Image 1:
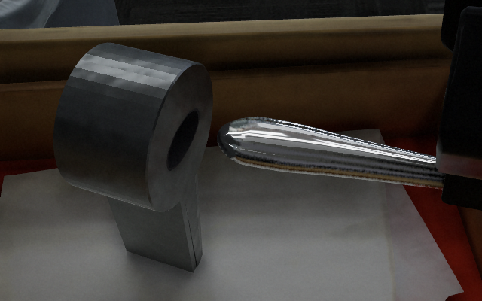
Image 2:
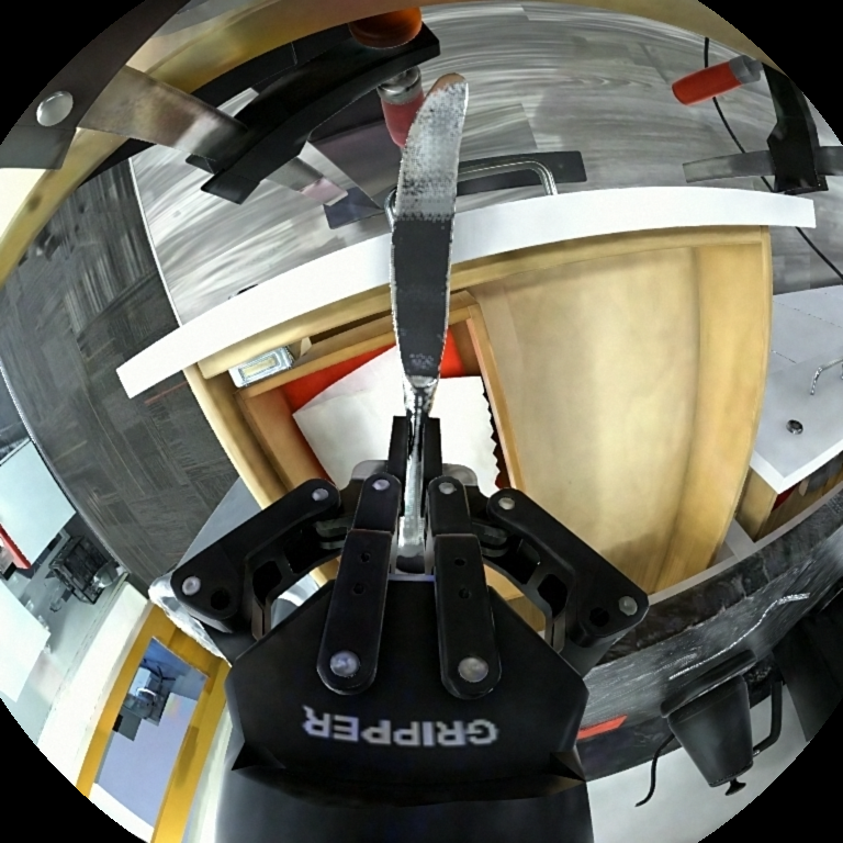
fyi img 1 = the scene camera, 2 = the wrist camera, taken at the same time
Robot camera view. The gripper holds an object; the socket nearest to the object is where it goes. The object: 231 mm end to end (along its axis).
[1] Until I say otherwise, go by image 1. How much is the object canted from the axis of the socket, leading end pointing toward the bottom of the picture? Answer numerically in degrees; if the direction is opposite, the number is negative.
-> 3
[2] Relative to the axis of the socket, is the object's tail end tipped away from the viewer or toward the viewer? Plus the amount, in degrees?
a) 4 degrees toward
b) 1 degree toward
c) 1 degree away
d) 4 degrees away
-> a
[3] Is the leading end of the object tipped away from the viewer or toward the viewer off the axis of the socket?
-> Away
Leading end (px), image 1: (218, 134)
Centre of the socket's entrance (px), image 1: (183, 138)
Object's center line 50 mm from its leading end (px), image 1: (356, 160)
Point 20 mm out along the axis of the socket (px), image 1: (235, 152)
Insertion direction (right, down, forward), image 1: [-0.94, -0.25, 0.25]
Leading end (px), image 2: (407, 554)
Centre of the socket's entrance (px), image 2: (413, 564)
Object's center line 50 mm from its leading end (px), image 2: (411, 497)
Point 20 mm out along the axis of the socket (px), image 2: (415, 543)
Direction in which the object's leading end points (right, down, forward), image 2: [-0.07, 0.84, 0.55]
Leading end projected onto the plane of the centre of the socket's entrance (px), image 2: (406, 566)
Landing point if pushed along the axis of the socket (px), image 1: (187, 126)
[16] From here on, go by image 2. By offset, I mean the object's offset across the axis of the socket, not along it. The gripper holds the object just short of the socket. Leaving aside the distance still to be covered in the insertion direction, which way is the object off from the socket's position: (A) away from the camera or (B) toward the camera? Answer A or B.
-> B
